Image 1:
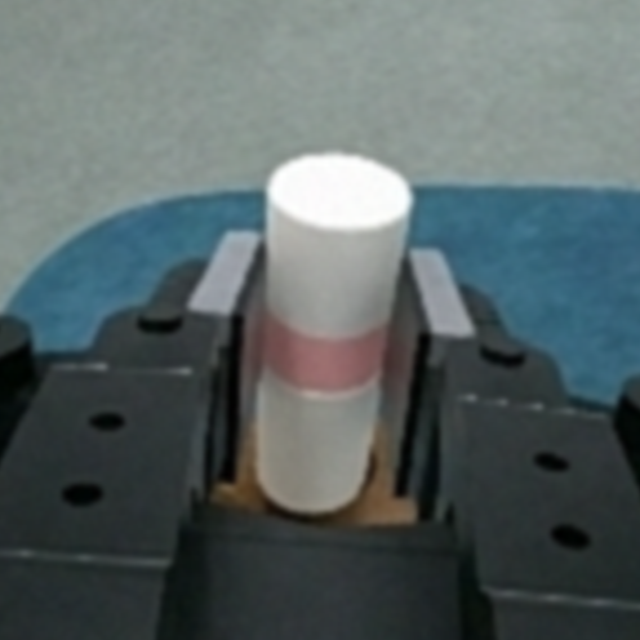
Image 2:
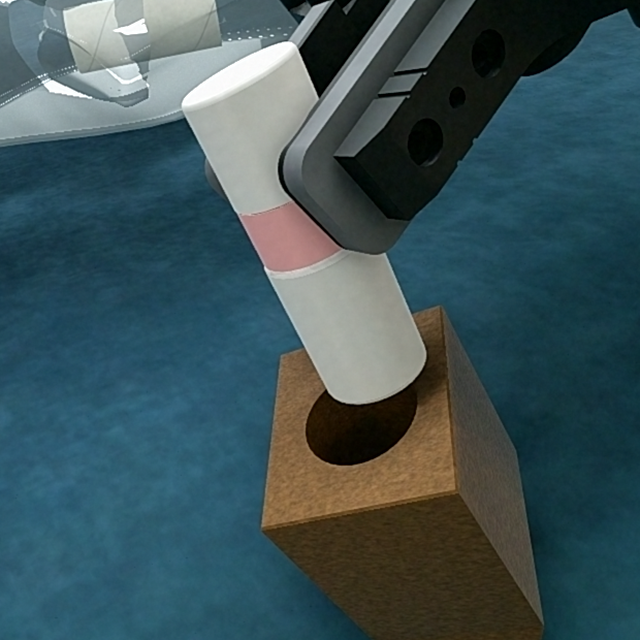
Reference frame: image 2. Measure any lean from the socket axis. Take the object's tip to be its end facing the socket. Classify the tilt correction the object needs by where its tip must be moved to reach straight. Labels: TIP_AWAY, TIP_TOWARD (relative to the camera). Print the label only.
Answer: TIP_AWAY

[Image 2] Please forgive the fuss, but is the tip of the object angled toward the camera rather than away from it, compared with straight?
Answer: Yes

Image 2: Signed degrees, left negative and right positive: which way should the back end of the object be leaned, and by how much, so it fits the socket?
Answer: -7°

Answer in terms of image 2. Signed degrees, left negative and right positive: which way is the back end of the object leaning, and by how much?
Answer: +7°

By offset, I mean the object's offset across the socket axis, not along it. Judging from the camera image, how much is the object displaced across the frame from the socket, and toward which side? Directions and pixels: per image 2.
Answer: 7.3 mm toward the right

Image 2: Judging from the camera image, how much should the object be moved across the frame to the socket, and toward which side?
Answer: 7.3 mm toward the left

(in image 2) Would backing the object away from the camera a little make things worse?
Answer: Yes

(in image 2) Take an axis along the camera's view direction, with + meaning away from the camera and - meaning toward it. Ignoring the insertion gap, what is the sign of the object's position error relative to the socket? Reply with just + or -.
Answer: +
